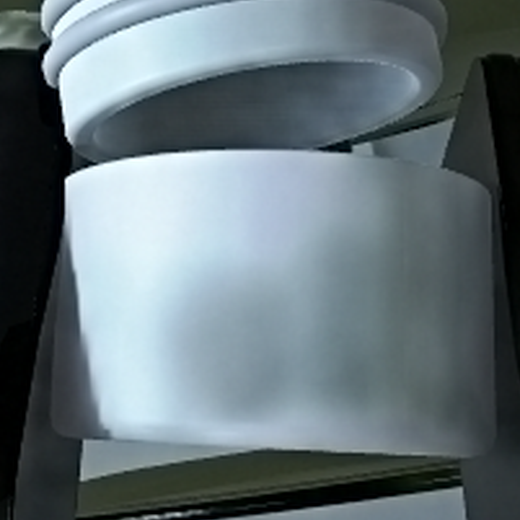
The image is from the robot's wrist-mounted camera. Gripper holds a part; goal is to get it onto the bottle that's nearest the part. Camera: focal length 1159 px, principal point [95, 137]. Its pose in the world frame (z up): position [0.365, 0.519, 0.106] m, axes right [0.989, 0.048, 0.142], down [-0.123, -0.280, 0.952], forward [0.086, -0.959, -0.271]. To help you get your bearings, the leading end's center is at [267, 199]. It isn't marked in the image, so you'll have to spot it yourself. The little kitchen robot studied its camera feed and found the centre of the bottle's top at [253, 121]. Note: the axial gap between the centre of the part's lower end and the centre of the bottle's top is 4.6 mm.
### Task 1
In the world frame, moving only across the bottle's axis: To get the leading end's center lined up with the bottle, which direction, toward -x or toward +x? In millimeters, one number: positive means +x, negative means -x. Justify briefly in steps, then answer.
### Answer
Move to the right ≈ 0.0 mm, along [0.97, 0.23, 0.00]
Move away from the viewer ≈ -4.3 mm, along [0.23, -0.97, 0.00]
x: 0.0 × 0.97 + -4.3 × 0.23 = -1.0 mm
Answer: -1.0

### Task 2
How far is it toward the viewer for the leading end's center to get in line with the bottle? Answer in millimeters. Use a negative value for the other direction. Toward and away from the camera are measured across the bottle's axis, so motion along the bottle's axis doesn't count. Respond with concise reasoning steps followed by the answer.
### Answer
Leading end at [267, 199], bottle at [253, 121]
Gap along the axis ≈ 4.6 mm
Pushed straight on, it lands at [256, 136]
Its miss has a component of 15.5 px away from the viewer
Scale that way ≈ 3.63 px/mm
Offset = 15.5 / 3.63 = 4.3 mm
Answer: 4.3

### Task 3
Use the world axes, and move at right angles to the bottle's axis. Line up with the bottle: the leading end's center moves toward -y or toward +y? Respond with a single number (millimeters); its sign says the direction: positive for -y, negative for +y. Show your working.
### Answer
Move to the right ≈ 0.0 mm, along [0.97, 0.23, 0.00]
Move away from the viewer ≈ -4.3 mm, along [0.23, -0.97, 0.00]
y: 0.0 × 0.23 + -4.3 × -0.97 = 4.2 mm
Answer: -4.2

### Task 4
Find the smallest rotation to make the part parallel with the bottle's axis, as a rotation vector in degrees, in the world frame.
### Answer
[-2, 11, 0]

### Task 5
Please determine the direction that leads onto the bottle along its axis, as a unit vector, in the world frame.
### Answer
[0.00, 0.00, -1.00]
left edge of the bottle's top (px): [69, 156]
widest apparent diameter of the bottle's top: 383 px
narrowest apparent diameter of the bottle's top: 101 px
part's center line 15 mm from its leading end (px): [265, 416]
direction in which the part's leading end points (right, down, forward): [0.05, -0.97, 0.25]
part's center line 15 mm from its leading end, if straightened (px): [308, 414]
